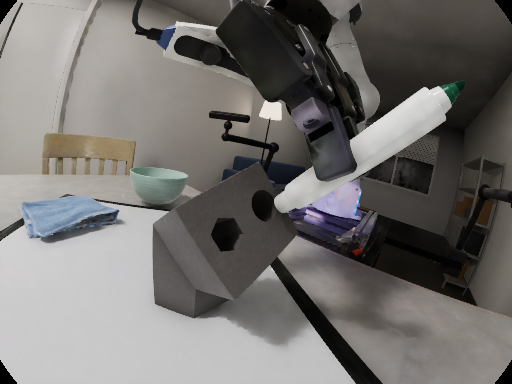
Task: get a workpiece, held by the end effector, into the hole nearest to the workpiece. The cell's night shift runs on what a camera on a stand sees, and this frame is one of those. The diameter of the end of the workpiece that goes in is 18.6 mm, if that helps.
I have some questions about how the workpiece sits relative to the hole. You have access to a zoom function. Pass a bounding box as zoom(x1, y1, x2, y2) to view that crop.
zoom(220, 140, 320, 240)
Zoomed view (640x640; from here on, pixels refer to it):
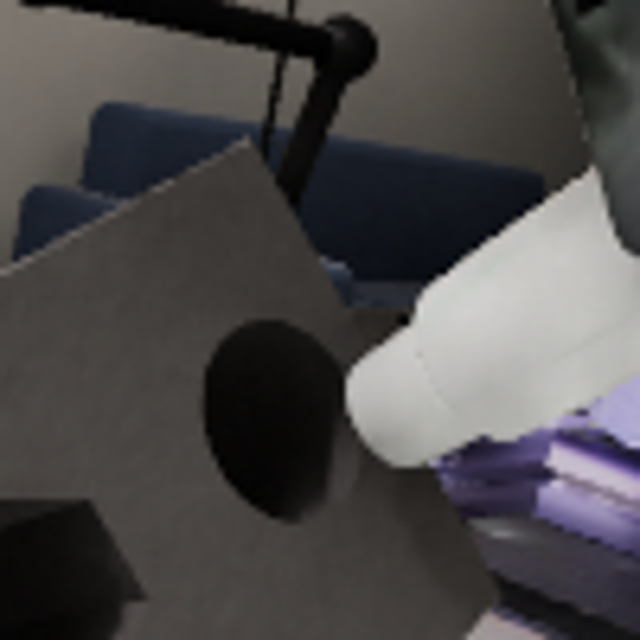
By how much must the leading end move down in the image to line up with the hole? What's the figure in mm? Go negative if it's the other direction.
-3
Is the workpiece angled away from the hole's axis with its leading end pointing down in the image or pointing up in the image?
down
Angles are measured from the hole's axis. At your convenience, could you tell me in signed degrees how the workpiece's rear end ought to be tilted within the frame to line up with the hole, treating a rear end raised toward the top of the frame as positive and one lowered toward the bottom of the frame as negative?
-10°
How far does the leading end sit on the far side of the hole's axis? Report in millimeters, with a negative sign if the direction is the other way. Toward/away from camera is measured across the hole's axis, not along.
11
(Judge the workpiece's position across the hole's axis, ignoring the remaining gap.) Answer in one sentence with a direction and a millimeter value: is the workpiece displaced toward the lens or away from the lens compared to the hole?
It is displaced 11 mm away from the lens.
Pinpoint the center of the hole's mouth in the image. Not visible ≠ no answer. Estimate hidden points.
(285, 419)
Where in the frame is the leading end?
(388, 414)
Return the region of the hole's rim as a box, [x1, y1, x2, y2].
[202, 319, 361, 522]
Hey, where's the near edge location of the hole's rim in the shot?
(208, 444)
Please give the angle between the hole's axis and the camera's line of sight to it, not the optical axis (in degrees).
43
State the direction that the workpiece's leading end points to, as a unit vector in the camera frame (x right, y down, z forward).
[-0.57, 0.44, 0.69]
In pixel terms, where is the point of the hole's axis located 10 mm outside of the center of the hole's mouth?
(350, 397)
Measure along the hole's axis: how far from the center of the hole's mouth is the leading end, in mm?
4 mm
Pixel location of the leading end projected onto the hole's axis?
(308, 411)
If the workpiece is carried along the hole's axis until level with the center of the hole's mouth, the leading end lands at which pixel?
(365, 421)
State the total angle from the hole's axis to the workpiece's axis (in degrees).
10
